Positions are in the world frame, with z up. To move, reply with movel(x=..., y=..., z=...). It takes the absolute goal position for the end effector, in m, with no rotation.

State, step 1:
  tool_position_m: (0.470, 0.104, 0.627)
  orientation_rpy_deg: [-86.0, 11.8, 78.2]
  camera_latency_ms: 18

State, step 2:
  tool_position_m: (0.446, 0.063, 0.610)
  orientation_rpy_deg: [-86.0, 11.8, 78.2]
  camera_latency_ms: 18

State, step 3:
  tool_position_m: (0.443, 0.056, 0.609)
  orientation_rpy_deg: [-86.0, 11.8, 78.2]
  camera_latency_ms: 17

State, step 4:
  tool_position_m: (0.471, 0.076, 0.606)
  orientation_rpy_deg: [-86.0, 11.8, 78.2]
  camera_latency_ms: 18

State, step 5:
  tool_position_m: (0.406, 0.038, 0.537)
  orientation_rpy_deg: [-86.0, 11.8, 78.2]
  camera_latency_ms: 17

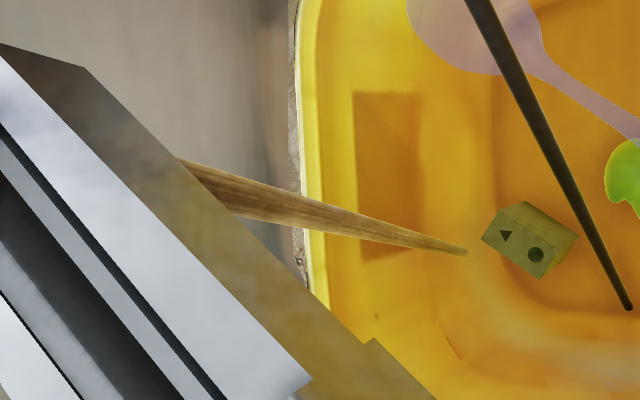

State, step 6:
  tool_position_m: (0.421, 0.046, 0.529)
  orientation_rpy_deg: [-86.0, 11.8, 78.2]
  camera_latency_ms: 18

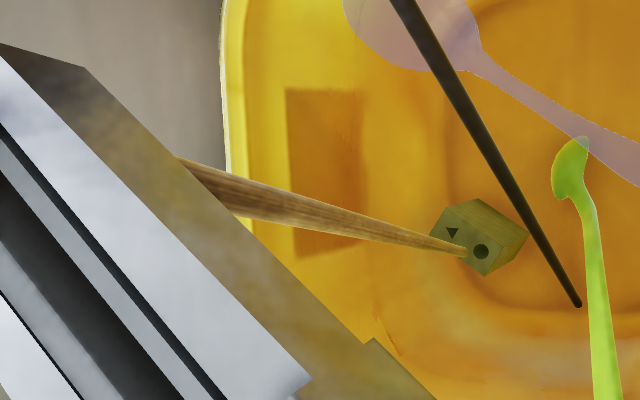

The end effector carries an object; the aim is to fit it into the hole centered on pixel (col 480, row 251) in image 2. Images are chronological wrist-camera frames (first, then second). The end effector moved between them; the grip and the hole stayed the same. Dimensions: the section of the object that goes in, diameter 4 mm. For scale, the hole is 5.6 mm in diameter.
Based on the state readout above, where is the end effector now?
(0.421, 0.046, 0.529)
